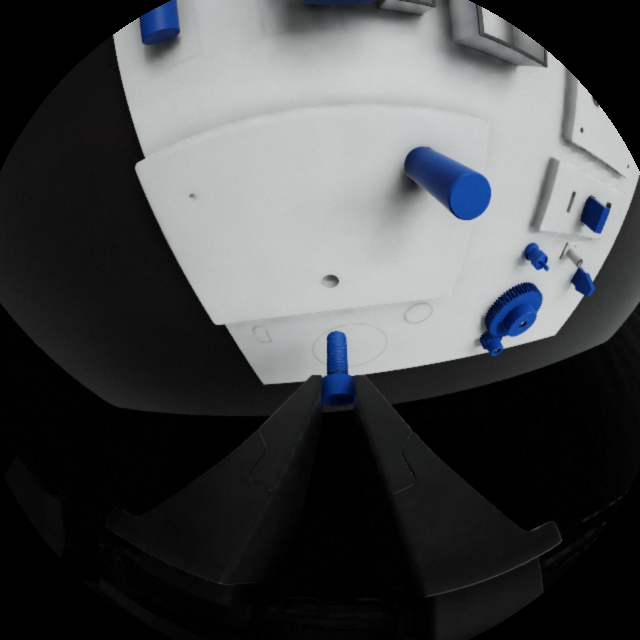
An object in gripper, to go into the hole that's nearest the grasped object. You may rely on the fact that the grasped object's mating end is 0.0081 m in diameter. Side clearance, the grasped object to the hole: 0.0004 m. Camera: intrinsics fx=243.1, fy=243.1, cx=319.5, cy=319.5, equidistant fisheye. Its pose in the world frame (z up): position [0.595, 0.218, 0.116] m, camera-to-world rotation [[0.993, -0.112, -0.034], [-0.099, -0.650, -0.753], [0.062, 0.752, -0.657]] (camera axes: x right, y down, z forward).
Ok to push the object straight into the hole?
No. Tilt the object's back end 4.6° to the right, pivoting on its leading end. Then guide it straight in.
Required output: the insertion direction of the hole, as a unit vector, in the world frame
[0.00, 0.00, -1.00]
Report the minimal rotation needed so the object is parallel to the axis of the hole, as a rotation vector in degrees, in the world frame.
[0, 5, 0]
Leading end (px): [336, 337]
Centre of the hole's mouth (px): [330, 281]
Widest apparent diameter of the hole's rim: 17 px
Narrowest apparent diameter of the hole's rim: 13 px
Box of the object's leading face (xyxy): [326, 330, 346, 342]
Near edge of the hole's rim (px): [329, 275]
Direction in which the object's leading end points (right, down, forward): [0.02, -0.76, 0.65]
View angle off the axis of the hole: 40.3°
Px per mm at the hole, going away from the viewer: 1.5
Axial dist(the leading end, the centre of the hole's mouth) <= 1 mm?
No
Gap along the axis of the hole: 36 mm
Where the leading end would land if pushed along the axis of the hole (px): [329, 282]
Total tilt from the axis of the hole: 4.6°
